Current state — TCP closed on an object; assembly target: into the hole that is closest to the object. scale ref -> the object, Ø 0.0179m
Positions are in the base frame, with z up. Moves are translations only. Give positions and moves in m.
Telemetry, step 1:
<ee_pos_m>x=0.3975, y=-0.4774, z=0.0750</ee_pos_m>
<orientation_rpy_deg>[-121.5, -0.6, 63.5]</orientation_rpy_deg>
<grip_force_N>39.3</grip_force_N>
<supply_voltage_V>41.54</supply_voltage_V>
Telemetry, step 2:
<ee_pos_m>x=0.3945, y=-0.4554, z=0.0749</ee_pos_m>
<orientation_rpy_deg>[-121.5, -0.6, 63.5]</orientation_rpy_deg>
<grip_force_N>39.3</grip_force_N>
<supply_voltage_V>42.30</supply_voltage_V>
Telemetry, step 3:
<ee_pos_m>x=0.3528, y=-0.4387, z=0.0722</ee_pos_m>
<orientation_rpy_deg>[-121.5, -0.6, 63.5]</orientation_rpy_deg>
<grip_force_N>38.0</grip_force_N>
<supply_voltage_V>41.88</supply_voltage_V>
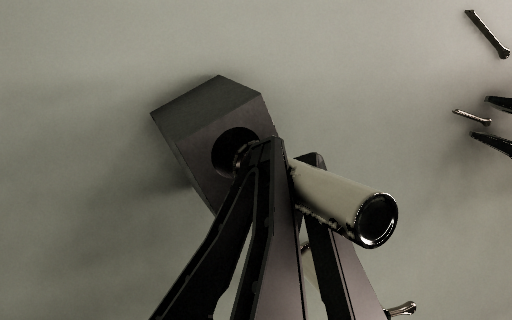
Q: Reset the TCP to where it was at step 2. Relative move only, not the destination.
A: x=0.0417, y=-0.0167, z=0.0027
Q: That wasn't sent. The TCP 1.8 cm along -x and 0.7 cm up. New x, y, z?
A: x=0.3348, y=-0.4387, z=0.0792
